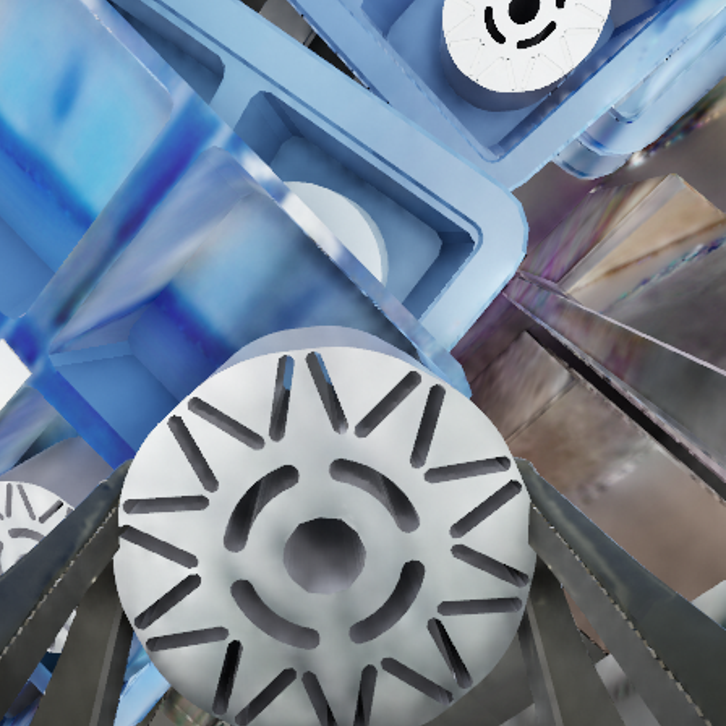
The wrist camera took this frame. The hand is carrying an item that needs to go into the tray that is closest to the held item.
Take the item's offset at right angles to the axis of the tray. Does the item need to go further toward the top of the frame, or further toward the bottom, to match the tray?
Further toward the top

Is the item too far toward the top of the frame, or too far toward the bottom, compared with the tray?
Too far toward the bottom

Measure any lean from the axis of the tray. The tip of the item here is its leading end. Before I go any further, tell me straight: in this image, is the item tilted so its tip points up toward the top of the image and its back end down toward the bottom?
No

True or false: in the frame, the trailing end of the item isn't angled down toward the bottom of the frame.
True

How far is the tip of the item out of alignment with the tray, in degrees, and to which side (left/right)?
12.6 degrees, left

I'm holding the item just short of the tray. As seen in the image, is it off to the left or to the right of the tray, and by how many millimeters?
To the right, 35.5 mm

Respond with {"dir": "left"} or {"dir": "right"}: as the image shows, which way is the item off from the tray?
{"dir": "right"}

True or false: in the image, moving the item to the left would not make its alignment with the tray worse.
True
